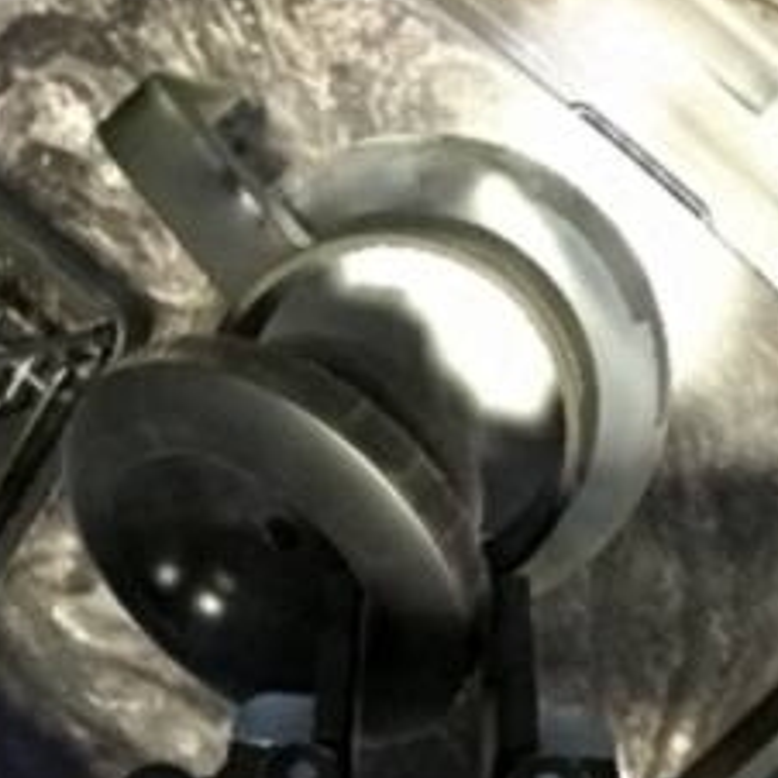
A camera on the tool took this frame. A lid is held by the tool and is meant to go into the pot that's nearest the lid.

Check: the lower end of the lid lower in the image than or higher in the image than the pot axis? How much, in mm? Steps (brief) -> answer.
Leading end at (346, 463), pot at (381, 432)
Gap along the axis ≈ 33.7 mm
Pushed straight in, it lands at (373, 430)
Its miss has a component of 1.6 px up in the image
Scale that way ≈ 3.91 px/mm
Offset = 1.6 / 3.91 = 0.4 mm
Answer: higher, 0.4 mm
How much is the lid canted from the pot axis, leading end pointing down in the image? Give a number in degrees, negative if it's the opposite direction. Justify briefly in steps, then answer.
Leading end at (346, 463)
30 mm back along its center line: (271, 547)
If it were straight, that would be at (312, 503)
The difference has a component of 53.0 px down in the image
At about 5.03 px/mm, that's 53.0 / 5.03 = 10.5 mm
Its back end leans asin(10.5 / 30) = 20° that way, so its leading end points up in the image
Answer: -20
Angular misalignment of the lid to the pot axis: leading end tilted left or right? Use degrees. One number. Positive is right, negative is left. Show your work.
Leading end at (346, 463)
30 mm back along its center line: (271, 547)
If it were straight, that would be at (312, 503)
The difference has a component of 48.3 px left
At about 5.11 px/mm, that's 48.3 / 5.11 = 9.5 mm
Its back end leans asin(9.5 / 30) = 18° that way, so its leading end points right
Answer: 18
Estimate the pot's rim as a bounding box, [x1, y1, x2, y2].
[208, 249, 566, 603]
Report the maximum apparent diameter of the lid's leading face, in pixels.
298 px
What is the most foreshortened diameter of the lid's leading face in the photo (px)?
206 px
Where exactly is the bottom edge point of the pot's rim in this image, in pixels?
(381, 604)
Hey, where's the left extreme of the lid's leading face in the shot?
(225, 432)
